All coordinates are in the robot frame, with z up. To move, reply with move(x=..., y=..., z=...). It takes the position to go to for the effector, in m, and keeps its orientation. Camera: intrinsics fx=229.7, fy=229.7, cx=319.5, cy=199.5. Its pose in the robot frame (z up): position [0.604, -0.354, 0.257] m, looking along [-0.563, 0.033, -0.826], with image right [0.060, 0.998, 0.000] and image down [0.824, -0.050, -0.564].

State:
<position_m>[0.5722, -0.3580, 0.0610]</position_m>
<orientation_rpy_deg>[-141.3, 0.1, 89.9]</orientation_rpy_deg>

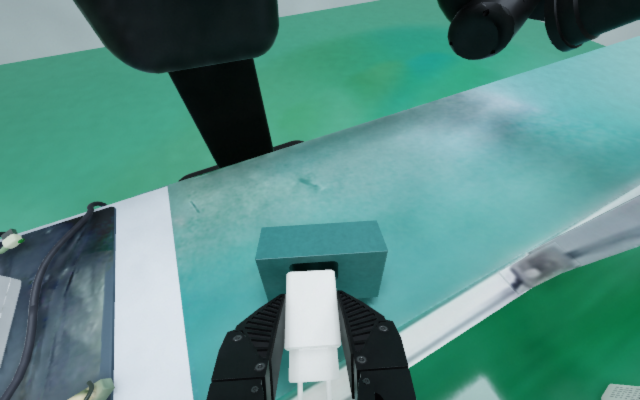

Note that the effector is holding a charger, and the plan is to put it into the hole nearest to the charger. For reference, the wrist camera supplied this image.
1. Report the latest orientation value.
[-141.3, 0.1, 89.9]
